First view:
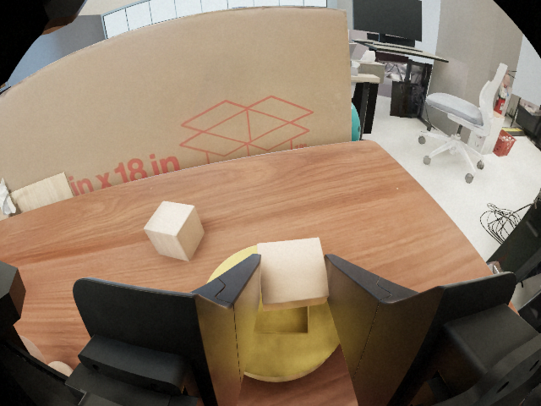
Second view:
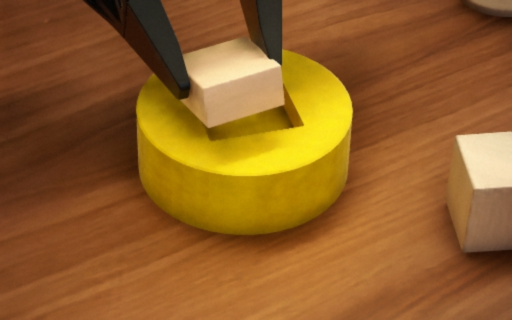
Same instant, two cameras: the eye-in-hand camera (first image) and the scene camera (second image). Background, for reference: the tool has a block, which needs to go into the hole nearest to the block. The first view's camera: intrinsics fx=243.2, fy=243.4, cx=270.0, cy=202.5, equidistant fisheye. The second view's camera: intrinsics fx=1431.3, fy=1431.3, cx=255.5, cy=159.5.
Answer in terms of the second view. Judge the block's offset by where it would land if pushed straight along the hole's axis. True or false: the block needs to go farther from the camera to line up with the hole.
True
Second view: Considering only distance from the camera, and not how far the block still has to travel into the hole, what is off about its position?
It is too close to the camera
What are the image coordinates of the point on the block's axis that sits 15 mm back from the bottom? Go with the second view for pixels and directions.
[225, 62]
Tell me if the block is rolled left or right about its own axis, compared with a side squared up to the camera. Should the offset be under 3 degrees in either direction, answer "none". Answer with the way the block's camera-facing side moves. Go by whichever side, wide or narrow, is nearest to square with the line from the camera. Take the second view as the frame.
right
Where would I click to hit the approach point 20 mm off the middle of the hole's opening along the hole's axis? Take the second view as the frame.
[245, 59]
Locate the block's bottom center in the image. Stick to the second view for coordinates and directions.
[229, 100]
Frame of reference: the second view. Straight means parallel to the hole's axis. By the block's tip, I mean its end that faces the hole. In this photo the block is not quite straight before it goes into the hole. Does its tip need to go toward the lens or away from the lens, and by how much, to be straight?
Away from the lens, 9°
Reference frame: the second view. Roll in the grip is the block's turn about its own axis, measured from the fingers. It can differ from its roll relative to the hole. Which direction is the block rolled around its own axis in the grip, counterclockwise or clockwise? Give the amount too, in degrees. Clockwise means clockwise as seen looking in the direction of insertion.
counterclockwise, 7 degrees
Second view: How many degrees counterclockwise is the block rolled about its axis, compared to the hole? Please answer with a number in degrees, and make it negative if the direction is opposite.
9
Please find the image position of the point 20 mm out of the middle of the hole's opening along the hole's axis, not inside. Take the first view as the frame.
[272, 282]
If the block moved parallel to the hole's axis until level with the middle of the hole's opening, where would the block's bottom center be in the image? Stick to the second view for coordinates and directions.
[229, 121]
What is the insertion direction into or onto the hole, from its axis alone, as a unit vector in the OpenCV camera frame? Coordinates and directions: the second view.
[-0.02, 0.77, 0.64]
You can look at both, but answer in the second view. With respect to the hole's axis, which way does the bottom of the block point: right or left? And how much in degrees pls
right, 7 degrees
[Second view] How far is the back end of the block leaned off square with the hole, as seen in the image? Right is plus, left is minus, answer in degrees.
-7°
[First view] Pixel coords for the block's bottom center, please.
[290, 280]
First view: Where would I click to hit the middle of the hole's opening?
[274, 301]
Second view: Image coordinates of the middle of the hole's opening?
[244, 105]
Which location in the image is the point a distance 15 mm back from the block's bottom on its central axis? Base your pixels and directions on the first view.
[293, 269]
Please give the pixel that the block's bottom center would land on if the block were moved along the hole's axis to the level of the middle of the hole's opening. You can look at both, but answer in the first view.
[290, 288]
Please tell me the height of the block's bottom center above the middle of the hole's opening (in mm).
8.9 mm
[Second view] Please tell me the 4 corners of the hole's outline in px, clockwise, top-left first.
[186, 85], [277, 71], [304, 125], [210, 141]
